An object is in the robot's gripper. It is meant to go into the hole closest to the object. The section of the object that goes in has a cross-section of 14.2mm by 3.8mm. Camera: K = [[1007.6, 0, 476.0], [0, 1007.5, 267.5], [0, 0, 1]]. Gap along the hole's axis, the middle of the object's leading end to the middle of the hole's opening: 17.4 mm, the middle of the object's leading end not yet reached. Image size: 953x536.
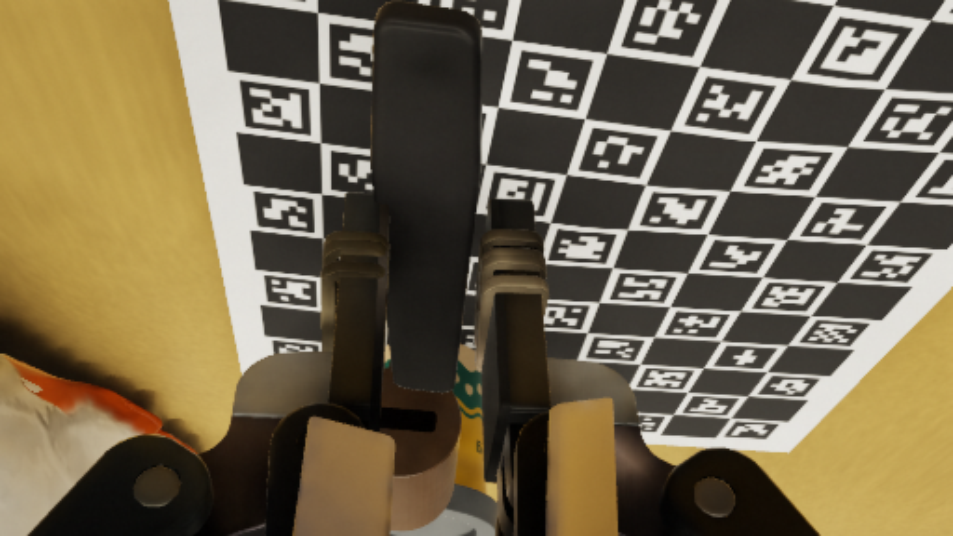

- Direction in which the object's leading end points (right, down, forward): [-0.05, 0.52, 0.86]
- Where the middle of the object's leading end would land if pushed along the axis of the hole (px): [423, 416]
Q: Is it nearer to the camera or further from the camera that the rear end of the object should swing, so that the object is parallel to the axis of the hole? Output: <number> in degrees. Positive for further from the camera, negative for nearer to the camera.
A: 0
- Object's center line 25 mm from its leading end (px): [426, 327]
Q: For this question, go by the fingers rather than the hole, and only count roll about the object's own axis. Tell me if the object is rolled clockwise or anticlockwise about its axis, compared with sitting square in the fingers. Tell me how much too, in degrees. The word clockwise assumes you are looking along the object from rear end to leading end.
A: Clockwise, 7°
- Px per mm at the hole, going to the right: 4.6
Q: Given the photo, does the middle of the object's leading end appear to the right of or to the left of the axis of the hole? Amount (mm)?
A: Right, 4.9 mm
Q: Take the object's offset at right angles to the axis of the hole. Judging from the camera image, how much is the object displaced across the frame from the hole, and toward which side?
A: 4.9 mm toward the right
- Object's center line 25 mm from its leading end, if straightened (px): [427, 328]
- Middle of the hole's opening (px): [401, 419]
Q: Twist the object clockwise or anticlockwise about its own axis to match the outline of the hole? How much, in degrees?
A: Anticlockwise, 2°
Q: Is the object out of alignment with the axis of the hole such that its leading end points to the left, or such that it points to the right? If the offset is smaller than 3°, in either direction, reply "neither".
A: neither
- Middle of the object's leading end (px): [425, 384]
